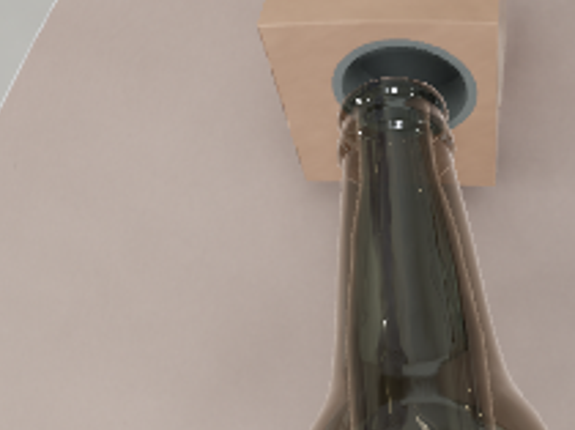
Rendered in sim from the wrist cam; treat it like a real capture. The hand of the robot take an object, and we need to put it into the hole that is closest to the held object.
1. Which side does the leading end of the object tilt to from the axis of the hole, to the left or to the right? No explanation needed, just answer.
Left
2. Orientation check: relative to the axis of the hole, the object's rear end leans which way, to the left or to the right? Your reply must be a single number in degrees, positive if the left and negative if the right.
-11
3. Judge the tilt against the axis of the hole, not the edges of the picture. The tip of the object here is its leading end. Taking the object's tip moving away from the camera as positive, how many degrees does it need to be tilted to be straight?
2°
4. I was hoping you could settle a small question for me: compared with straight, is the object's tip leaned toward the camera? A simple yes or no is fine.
Yes
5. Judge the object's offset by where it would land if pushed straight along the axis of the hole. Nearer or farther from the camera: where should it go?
nearer
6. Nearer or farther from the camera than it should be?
farther
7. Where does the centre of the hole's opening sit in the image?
[404, 90]
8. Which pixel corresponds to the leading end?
[391, 108]
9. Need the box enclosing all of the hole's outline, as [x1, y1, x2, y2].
[341, 46, 467, 130]
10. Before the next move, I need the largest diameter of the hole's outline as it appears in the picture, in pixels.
126 px
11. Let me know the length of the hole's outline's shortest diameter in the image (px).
83 px
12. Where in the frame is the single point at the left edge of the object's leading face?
[337, 109]
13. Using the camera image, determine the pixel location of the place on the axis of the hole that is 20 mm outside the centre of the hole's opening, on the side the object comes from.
[395, 152]
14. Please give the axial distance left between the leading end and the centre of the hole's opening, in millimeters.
4 mm
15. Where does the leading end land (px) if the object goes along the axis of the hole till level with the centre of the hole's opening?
[393, 96]
